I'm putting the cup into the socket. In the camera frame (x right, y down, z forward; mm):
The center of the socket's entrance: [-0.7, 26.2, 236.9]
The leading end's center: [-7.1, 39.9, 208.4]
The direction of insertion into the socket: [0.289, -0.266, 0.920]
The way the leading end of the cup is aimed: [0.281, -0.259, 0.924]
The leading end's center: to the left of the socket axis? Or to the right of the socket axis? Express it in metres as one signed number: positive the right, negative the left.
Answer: 0.0029
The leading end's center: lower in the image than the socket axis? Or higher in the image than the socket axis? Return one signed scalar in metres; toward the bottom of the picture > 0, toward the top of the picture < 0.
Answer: 0.0052
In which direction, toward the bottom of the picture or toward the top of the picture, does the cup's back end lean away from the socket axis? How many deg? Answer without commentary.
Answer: 0°
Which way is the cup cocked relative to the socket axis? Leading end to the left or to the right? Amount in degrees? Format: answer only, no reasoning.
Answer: 0°
